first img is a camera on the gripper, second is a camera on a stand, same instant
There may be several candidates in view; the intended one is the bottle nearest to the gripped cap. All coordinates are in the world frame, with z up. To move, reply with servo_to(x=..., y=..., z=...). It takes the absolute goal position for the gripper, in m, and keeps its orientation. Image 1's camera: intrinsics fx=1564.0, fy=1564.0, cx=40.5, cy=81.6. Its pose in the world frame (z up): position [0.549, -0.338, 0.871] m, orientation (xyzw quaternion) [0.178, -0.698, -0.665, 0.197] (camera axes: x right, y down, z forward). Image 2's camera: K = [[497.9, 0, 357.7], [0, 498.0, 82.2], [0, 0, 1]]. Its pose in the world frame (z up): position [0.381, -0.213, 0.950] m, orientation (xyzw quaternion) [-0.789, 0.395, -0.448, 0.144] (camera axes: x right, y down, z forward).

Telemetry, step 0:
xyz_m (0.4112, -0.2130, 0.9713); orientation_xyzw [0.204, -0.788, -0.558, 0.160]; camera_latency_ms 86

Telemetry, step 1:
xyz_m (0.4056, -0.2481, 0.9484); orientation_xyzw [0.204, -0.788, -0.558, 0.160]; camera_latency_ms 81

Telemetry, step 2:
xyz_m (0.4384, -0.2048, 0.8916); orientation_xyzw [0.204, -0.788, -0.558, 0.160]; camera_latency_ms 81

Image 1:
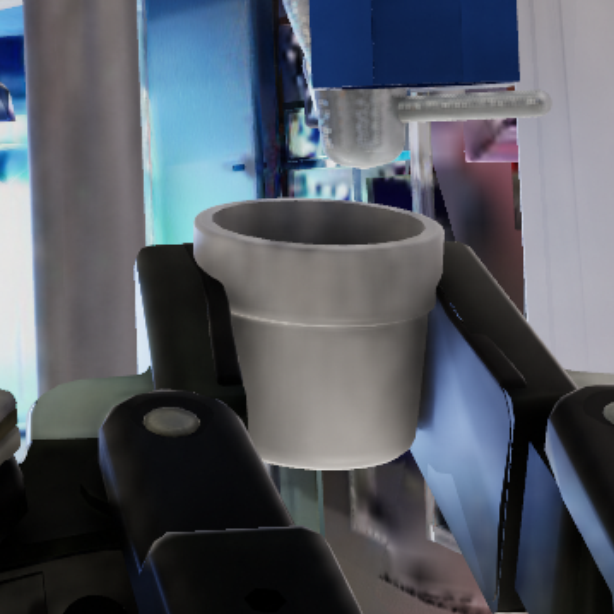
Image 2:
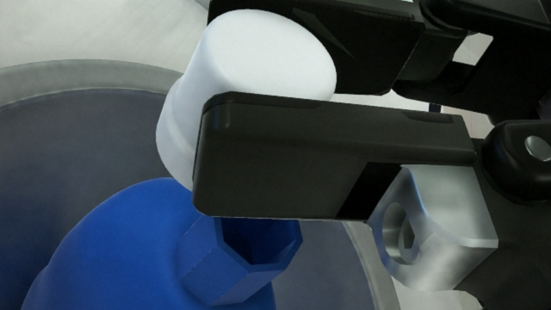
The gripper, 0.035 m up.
servo_to(x=0.4384, y=-0.2048, z=0.9266)
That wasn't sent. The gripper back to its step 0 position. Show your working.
Now at (0.4384, -0.2048, 0.8916)
Move by (-0.0272, -0.0082, 0.0797)
x: 0.4384 - 0.0272 = 0.4112
y: -0.2048 - 0.0082 = -0.2130
z: 0.8916 + 0.0797 = 0.9713
Final answer: servo_to(x=0.4112, y=-0.2130, z=0.9713)
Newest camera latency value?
81 ms
